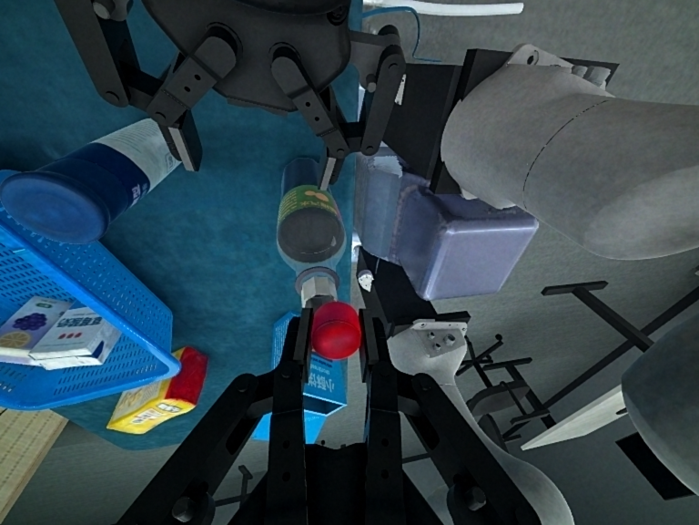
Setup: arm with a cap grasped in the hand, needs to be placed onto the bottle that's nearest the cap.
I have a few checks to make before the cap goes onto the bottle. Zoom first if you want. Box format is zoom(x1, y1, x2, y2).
zoom(280, 280, 390, 390)
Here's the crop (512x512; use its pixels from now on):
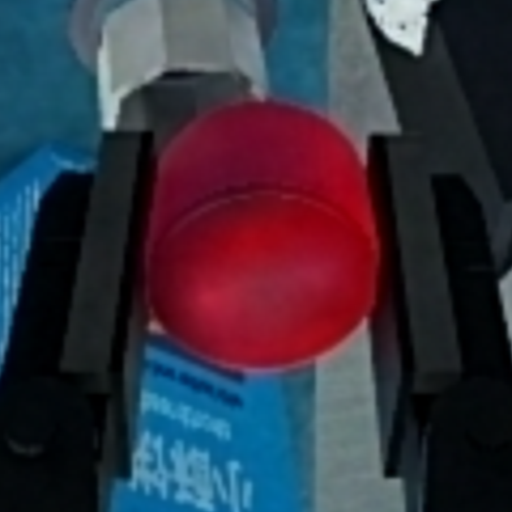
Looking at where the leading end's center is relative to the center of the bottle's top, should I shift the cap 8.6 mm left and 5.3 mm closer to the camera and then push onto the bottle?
Not yet. Swing the cap's back end 6° right and 19° farther from the camera, pivoting on its leading end. Then make that move, and guide it straight on.
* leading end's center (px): (260, 194)
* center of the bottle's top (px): (187, 118)
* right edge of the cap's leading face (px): (367, 181)
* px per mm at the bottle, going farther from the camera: 4.6
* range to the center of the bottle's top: 16.8 cm
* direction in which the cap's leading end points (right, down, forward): [-0.07, -0.36, 0.93]
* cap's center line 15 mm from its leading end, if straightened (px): (277, 287)
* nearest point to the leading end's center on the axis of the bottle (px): (195, 181)
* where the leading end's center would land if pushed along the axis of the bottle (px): (250, 132)
